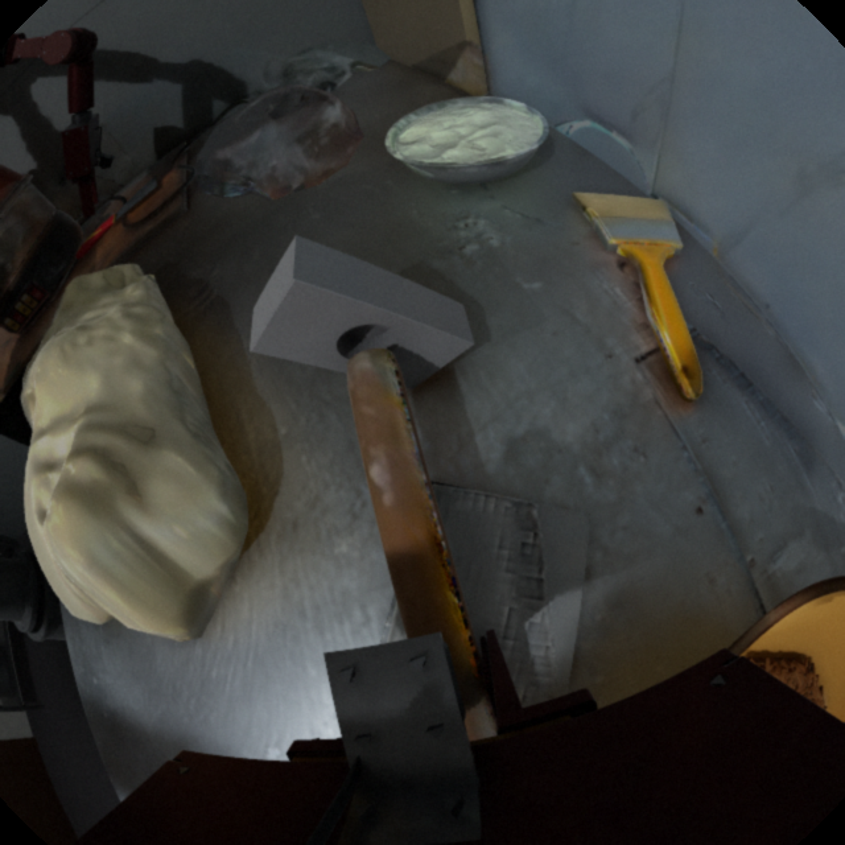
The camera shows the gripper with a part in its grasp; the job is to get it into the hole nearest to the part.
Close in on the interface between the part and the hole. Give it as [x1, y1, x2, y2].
[170, 290, 490, 610]
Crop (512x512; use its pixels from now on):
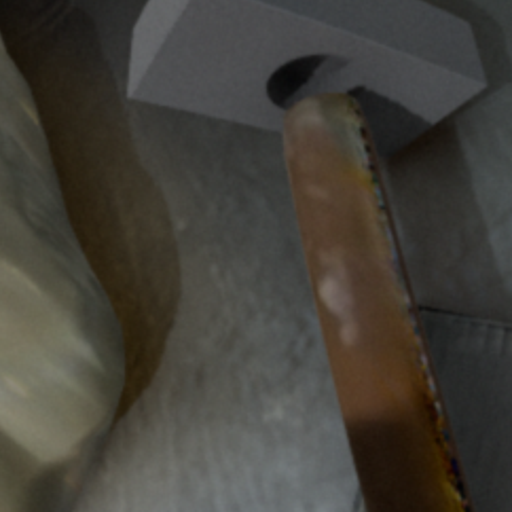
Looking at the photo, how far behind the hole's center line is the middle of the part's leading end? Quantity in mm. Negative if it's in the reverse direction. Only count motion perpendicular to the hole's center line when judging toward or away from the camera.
+4
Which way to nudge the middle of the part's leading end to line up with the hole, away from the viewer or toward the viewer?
toward
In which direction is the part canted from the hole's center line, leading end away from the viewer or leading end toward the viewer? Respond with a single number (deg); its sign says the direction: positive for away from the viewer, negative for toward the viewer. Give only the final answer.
-2
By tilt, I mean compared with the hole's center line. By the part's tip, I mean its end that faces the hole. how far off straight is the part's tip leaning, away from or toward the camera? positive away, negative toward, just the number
-2°
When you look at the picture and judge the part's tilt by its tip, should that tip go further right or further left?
The tip should go further right.
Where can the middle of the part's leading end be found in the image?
(320, 109)
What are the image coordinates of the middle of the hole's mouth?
(317, 86)
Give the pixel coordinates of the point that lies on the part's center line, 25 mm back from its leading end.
(337, 179)
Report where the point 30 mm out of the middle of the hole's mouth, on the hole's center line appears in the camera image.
(326, 168)
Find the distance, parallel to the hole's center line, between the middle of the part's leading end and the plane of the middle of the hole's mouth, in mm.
7 mm
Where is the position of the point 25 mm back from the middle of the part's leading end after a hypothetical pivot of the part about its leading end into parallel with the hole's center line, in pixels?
(328, 179)
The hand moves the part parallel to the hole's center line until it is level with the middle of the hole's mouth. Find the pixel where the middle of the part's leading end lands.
(318, 92)
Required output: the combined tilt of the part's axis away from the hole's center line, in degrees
6°
